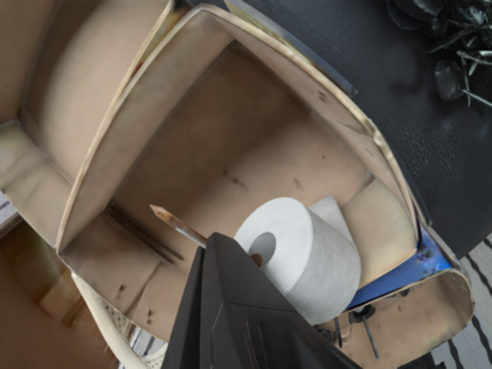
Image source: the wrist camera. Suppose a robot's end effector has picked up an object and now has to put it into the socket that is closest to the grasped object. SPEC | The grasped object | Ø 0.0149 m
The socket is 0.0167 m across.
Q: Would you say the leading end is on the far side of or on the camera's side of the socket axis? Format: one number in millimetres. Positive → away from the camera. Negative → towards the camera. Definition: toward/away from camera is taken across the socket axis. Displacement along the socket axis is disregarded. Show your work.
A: Leading end at (251, 272), socket at (261, 250)
Gap along the axis ≈ 2.9 mm
Pushed straight in, it lands at (257, 274)
Its miss has a component of 6.8 px towards the camera
Scale that way ≈ 1.51 px/mm
Offset = 6.8 / 1.51 = 4.5 mm
=> -4.5
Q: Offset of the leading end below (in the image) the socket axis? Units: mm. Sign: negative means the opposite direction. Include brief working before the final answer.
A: Leading end at (251, 272), socket at (261, 250)
Gap along the axis ≈ 2.9 mm
Pushed straight in, it lands at (257, 274)
Its miss has a component of 23.7 px down in the image
Scale that way ≈ 2.46 px/mm
Offset = 23.7 / 2.46 = 9.6 mm
=> 9.6
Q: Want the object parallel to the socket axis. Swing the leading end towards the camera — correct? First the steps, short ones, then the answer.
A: If it were straight, the object would be seen about 53° from end-on
It's seen about 63° from end-on
Its tail end leans 63 - 53 = 10° away from the camera, so its leading end points towards the camera
=> no
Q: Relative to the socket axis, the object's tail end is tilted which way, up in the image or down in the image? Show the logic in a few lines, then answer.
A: Leading end at (251, 272)
30 mm back along its center line: (185, 230)
If it were straight, that would be at (184, 240)
The difference has a component of 9.5 px up in the image
At about 2.91 px/mm, that's 9.5 / 2.91 = 3.3 mm
Its tail end leans asin(3.3 / 30) = 6° that way, so its leading end points down in the image
=> up
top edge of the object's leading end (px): (261, 255)
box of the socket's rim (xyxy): [247, 231, 276, 269]
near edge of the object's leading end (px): (259, 276)
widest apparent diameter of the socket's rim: 40 px
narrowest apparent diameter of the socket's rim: 24 px
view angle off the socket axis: 53 degrees
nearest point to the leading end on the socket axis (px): (256, 247)
